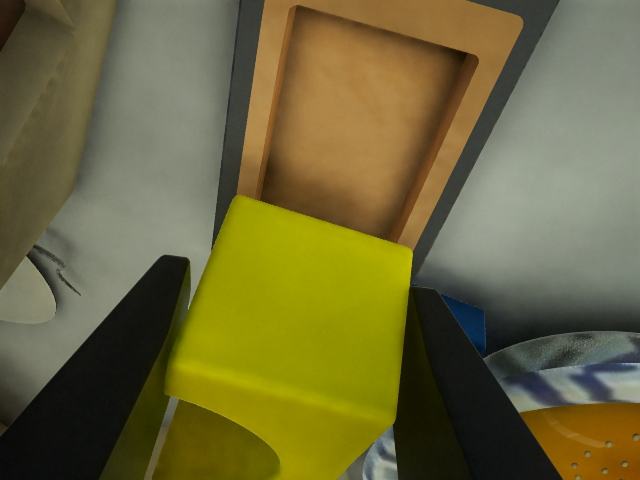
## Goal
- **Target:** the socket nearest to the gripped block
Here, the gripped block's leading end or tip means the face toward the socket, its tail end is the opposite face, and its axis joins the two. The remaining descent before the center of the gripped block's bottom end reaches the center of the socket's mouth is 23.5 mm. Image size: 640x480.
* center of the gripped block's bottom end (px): (283, 316)
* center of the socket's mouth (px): (340, 176)
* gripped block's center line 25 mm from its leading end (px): (254, 440)
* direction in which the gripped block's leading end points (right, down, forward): [0.16, -0.74, 0.66]
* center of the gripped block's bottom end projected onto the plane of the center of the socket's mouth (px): (304, 235)
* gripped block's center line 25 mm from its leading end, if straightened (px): (253, 435)
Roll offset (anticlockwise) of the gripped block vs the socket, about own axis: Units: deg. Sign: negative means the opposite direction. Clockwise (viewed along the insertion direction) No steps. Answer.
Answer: -4
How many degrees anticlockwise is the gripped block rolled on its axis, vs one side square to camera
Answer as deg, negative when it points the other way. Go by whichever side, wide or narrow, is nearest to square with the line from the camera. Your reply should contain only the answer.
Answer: -6
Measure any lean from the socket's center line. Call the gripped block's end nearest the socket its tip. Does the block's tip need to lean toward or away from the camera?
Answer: It needs to lean away from the camera.
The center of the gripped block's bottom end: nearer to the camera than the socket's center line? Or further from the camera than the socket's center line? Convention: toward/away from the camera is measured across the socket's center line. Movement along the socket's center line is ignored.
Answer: further
